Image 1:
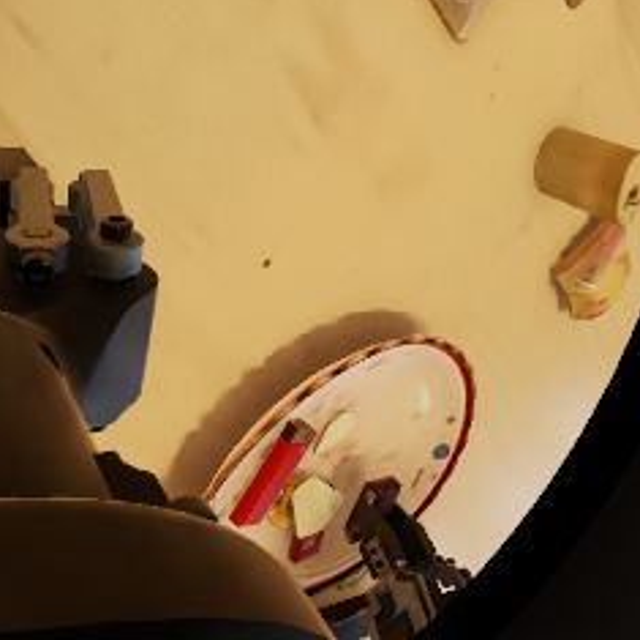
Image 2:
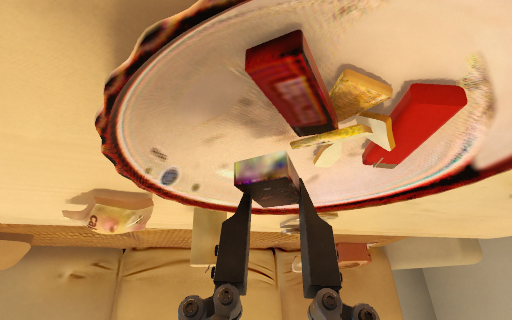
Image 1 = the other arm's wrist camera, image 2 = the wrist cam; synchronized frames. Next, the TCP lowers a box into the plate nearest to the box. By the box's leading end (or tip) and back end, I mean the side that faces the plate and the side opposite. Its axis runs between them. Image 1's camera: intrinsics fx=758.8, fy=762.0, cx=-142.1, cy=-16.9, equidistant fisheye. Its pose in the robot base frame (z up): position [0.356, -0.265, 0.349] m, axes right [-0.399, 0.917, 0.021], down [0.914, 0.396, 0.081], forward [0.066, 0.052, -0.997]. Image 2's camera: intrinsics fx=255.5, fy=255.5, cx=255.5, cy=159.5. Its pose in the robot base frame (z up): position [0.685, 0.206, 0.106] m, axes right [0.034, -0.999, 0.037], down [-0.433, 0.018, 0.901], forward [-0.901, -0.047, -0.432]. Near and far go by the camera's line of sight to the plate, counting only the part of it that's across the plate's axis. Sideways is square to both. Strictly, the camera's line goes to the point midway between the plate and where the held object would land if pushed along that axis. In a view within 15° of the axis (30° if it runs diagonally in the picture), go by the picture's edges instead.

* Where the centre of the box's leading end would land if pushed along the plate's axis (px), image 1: (364, 500)
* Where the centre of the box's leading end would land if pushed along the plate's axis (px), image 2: (270, 165)
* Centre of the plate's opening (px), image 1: (343, 490)
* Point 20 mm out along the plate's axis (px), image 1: (358, 507)
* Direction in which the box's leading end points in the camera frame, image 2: [-0.04, -0.90, 0.44]
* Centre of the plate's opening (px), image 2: (321, 168)
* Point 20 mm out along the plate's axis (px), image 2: (326, 201)
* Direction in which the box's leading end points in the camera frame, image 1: [-0.02, -0.09, 1.00]
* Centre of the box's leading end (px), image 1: (368, 504)
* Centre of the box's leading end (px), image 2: (270, 173)
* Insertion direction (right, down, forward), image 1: [-0.02, -0.08, 1.00]
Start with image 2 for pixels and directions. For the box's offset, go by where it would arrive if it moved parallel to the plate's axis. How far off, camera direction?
13 mm too close to the camera.
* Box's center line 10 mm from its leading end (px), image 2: (272, 190)
